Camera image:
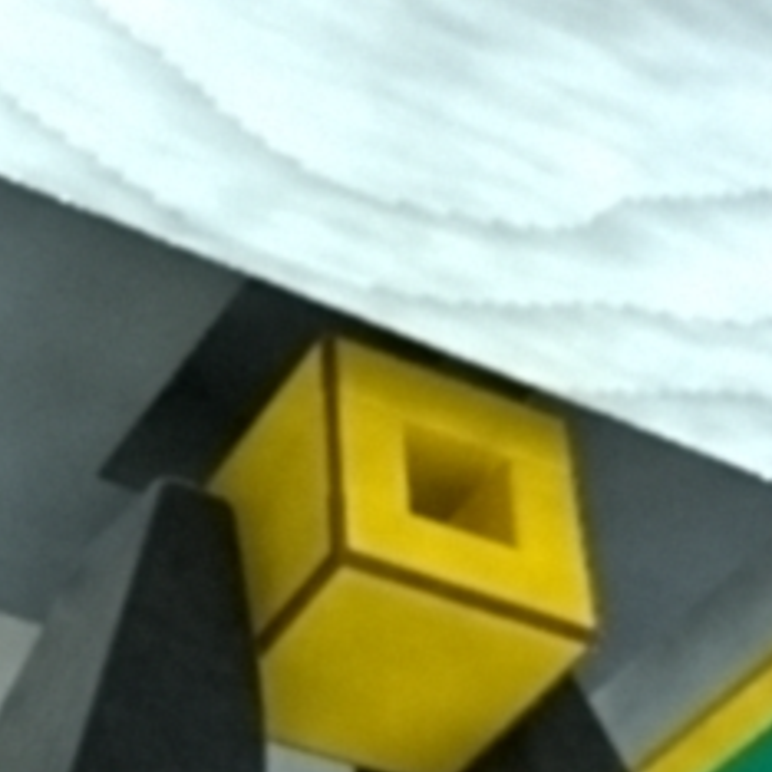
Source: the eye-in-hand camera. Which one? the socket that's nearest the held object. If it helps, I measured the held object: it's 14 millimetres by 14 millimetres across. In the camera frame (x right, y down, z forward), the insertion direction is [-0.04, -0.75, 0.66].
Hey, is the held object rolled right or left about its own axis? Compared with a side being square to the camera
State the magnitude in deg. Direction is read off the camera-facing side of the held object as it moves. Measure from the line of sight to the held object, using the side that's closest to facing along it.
right, 32.7°
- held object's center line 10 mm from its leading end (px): (390, 615)
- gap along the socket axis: 4 mm

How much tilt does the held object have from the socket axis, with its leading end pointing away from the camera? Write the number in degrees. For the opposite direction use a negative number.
0.4
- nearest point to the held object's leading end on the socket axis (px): (316, 486)
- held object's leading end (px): (379, 458)
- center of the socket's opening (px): (312, 431)

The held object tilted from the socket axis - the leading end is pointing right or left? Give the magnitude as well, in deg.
right, 1.2°

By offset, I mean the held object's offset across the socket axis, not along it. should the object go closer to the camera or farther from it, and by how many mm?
farther from the camera, 2 mm
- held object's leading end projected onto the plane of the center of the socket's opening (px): (373, 402)

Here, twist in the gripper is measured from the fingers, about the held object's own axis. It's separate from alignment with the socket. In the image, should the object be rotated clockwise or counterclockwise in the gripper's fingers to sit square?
clockwise

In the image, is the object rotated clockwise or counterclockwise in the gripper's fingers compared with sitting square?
counterclockwise

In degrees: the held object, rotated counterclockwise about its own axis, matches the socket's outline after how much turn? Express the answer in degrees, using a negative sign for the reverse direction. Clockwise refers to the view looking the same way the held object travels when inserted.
-2.3

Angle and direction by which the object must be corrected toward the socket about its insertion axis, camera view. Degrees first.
2.3° clockwise
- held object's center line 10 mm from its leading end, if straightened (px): (394, 615)
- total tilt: 1.3°
